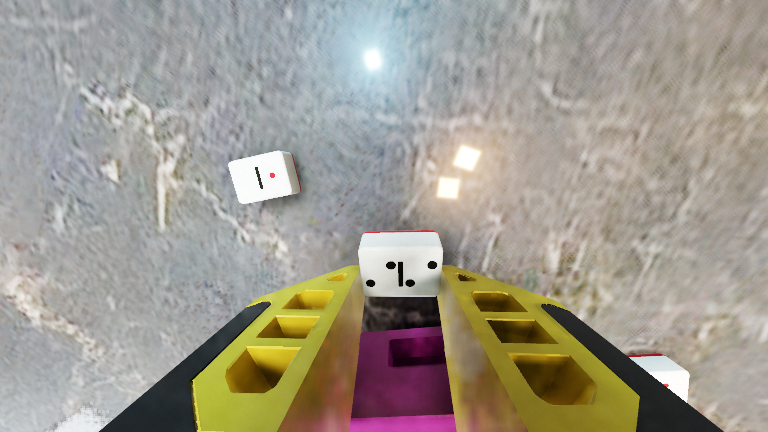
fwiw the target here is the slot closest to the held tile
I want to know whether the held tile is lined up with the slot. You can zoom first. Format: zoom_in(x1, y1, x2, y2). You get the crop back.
zoom_in(300, 212, 520, 432)
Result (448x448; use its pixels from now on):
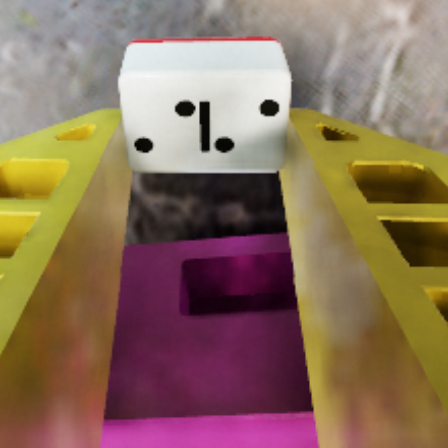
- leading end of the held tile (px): x=205, y=150
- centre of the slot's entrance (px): x=246, y=281
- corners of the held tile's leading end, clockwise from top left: x=136, y=128, x=274, y=128, x=285, y=175, x=128, y=175
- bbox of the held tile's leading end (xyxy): [128, 128, 285, 175]
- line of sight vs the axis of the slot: 39 deg
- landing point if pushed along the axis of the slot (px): x=227, y=282
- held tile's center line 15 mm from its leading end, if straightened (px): x=194, y=84

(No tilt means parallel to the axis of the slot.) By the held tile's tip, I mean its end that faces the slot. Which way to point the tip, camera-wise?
Toward the camera.

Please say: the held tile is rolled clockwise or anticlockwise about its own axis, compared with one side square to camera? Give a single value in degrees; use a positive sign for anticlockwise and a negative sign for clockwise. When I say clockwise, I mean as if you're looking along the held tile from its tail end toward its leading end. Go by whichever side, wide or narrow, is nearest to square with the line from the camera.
0

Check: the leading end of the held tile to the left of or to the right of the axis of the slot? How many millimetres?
4 mm left
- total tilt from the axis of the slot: 7 deg
